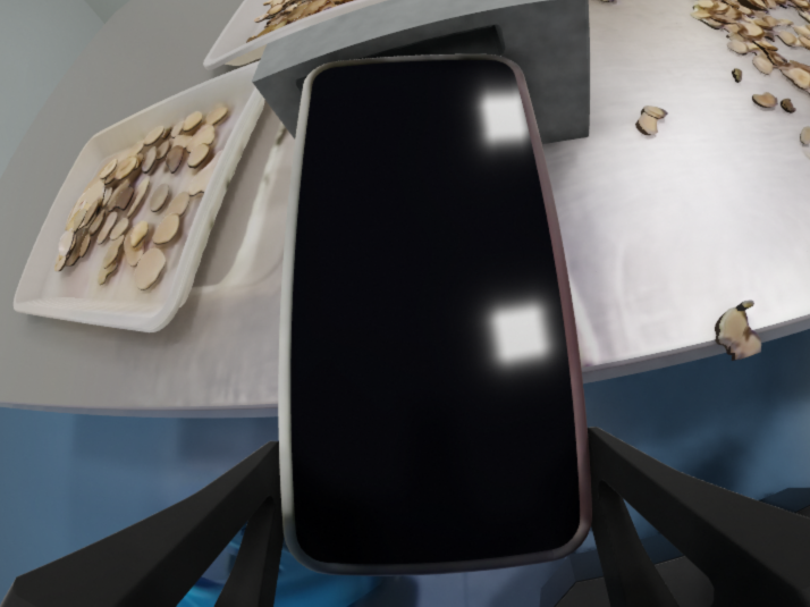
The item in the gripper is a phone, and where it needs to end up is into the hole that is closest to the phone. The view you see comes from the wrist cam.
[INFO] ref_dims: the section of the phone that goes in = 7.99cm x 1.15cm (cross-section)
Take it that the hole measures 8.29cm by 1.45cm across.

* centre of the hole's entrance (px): [397, 63]
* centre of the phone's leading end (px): [413, 63]
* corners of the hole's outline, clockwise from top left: [293, 80], [500, 23], [506, 54], [309, 105]
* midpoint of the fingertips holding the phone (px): [434, 458]
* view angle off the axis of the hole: 34°
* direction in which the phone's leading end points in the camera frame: [-0.05, -0.95, 0.32]
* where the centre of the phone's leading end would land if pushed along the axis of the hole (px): [412, 59]
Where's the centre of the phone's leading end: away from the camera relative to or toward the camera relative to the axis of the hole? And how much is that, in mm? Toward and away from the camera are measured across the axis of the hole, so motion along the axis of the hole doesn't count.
toward, 1.8 mm
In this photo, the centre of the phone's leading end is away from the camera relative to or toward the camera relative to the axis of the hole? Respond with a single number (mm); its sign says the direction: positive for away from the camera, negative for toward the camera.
-1.8
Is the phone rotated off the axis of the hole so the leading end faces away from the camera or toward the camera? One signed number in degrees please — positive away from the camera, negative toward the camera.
-8
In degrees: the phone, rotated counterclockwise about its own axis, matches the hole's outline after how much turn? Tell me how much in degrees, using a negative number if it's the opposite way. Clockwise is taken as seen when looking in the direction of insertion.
15
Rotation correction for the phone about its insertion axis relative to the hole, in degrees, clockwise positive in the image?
-15
